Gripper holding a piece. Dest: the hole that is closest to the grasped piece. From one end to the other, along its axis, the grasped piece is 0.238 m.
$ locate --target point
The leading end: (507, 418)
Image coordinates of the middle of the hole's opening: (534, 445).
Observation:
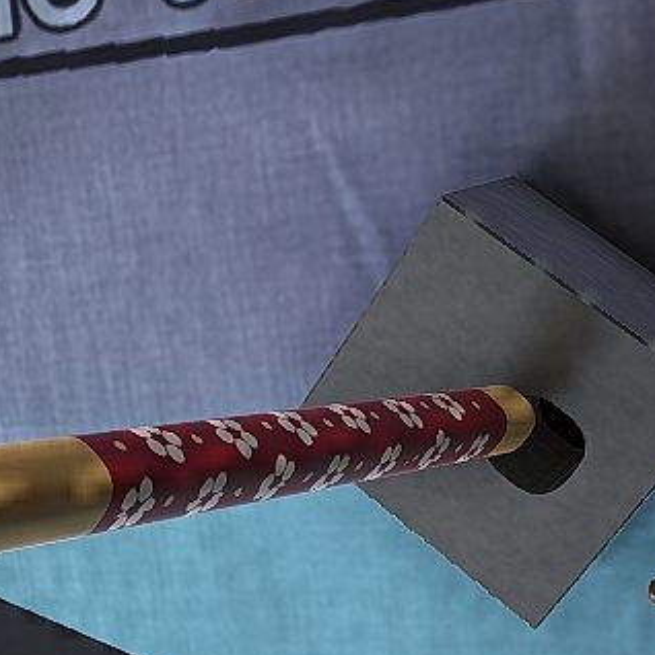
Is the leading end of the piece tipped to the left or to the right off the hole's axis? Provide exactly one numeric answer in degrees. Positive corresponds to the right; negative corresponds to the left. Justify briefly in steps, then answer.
Leading end at (507, 418)
50 mm back along its center line: (293, 452)
If it were straight, that would be at (355, 524)
The difference has a component of 69.5 px to the left
At about 9.63 px/mm, that's 69.5 / 9.63 = 7.2 mm
Its rear end leans asin(7.2 / 50) = 8° that way, so its leading end points to the right
=> 8
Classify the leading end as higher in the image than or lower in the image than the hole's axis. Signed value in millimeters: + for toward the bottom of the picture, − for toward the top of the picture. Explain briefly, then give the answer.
Leading end at (507, 418), hole at (534, 445)
Gap along the axis ≈ 3.2 mm
Pushed straight in, it lands at (514, 413)
Its miss has a component of 29.7 px toward the top of the picture
Scale that way ≈ 7.74 px/mm
Offset = 29.7 / 7.74 = 3.8 mm
=> -3.8
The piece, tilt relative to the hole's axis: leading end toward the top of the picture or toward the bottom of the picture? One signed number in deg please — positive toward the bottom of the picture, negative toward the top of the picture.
7
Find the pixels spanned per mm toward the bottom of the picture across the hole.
7.7
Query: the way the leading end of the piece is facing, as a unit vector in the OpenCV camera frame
[0.63, -0.07, 0.77]
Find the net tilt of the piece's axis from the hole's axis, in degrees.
11°
